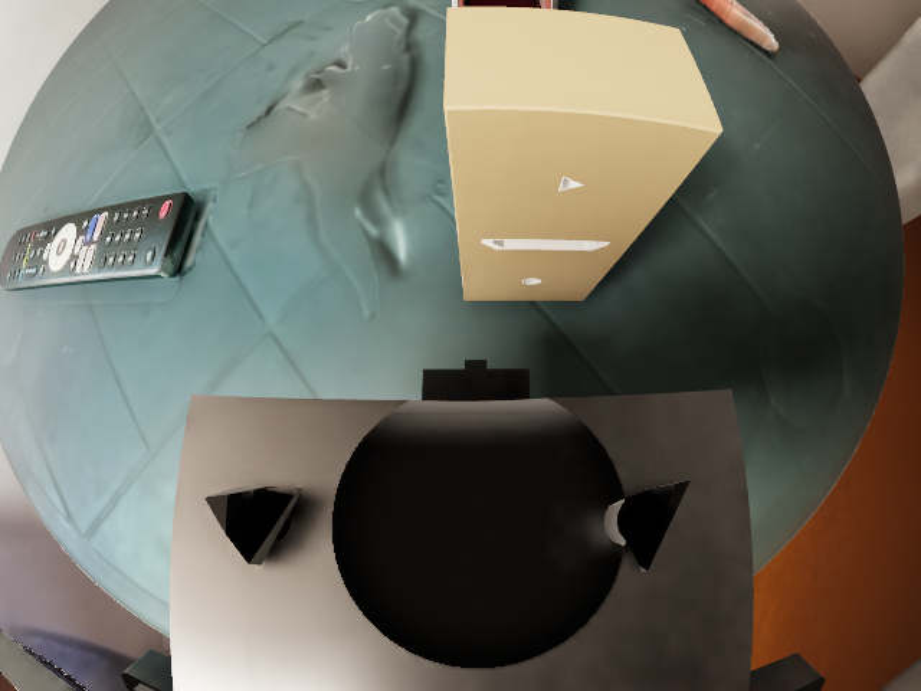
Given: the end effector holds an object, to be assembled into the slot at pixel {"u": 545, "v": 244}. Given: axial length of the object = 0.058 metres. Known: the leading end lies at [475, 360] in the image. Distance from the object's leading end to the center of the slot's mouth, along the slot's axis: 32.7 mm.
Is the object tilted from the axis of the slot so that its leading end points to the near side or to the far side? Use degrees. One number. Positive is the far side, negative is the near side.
10

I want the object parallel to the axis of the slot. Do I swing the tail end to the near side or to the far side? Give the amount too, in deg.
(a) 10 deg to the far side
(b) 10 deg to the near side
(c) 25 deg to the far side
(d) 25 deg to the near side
a
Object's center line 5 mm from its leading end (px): [475, 378]
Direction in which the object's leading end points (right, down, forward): [0.01, -0.94, 0.34]
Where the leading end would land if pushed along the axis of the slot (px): [475, 250]
